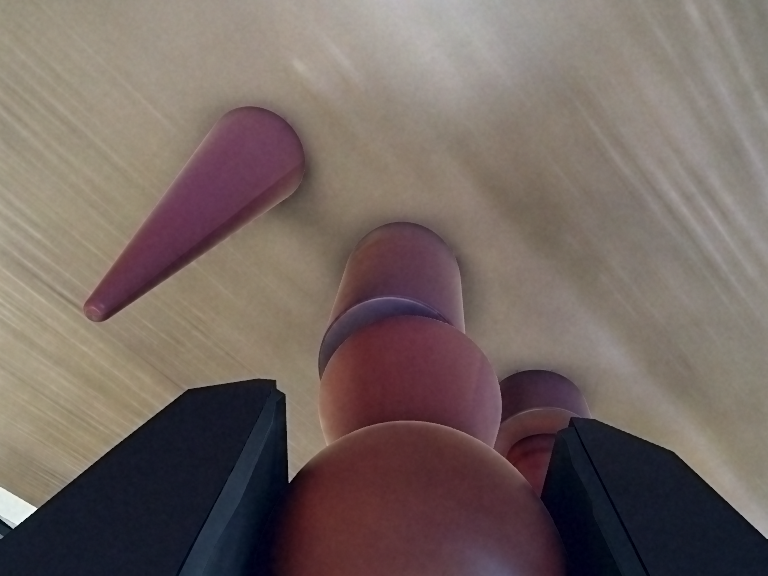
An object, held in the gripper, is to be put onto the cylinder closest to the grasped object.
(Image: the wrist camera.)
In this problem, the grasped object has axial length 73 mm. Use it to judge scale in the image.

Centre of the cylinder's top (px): (392, 375)
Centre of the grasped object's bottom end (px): (408, 405)
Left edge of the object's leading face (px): (318, 396)
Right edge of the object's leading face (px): (500, 414)
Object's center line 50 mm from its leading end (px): (401, 545)
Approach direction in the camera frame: [0.09, -0.51, 0.86]
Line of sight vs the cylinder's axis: 40 degrees
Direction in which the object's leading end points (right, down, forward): [0.07, -0.09, 0.99]
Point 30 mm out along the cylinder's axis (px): (379, 484)
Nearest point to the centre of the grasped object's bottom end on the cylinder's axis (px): (388, 405)
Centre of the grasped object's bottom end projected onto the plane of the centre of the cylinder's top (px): (410, 375)

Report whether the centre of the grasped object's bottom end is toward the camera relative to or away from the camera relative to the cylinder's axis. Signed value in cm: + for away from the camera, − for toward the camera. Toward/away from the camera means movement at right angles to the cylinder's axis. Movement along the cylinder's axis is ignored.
-0.04

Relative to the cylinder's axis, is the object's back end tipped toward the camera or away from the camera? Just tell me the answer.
Toward
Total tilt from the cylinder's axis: 25 degrees
